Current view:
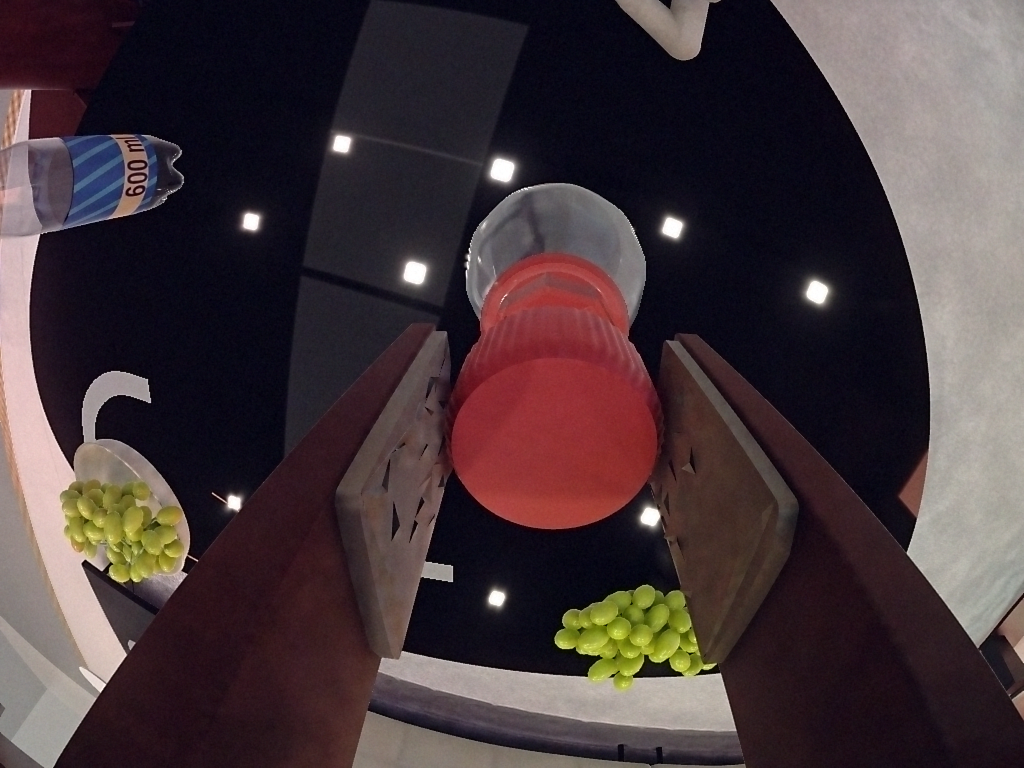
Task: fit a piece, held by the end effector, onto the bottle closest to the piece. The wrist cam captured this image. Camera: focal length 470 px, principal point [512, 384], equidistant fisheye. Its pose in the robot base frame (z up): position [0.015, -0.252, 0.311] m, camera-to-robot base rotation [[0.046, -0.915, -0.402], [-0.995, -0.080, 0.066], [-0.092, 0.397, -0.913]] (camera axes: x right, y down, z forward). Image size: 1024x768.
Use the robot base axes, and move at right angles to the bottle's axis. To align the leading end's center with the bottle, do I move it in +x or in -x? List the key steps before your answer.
Move right ≈ -0.1 mm, along [0.05, -1.00, 0.00]
Move away from the camera ≈ -3.1 mm, along [-1.00, -0.05, 0.00]
x: -0.1 × 0.05 + -3.1 × -1.0 = 3.1 mm
Final answer: +x

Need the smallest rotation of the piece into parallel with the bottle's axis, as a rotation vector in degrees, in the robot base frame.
[-1, 3, 0]

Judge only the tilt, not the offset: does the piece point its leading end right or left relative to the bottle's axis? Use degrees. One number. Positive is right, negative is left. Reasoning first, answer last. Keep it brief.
Leading end at [553, 396]
10 mm back along its center line: [554, 429]
If it were straight, that would be at [552, 426]
The difference has a component of 1.7 px right
At about 7.11 px/mm, that's 1.7 / 7.11 = 0.2 mm
Its back end leans asin(0.2 / 10) = 1° that way, so its leading end points left
Final answer: -1

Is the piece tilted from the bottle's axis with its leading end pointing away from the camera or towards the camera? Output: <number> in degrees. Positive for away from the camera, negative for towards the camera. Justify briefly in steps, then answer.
If it were straight, the piece would be seen about 25° from end-on
It's seen about 28° from end-on
Its back end leans 28 - 25 = 3° away from the camera, so its leading end points towards the camera
Final answer: -3

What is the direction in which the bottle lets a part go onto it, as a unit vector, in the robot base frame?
[0.00, 0.00, -1.00]

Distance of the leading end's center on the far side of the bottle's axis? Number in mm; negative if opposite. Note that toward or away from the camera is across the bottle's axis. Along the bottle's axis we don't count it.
3.1

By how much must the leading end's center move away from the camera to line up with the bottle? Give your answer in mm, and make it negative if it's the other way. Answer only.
-3.1

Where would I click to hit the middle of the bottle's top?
[553, 353]

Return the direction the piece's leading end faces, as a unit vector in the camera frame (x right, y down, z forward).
[0.07, -0.44, 0.90]

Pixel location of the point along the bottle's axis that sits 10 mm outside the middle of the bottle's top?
[553, 374]

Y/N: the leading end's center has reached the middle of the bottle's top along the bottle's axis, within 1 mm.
No

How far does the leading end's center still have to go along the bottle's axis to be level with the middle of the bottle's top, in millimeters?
12.0 mm

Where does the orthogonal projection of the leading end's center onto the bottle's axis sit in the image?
[553, 379]

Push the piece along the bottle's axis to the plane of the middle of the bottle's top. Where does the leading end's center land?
[554, 369]

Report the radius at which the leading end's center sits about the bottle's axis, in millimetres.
3.1 mm
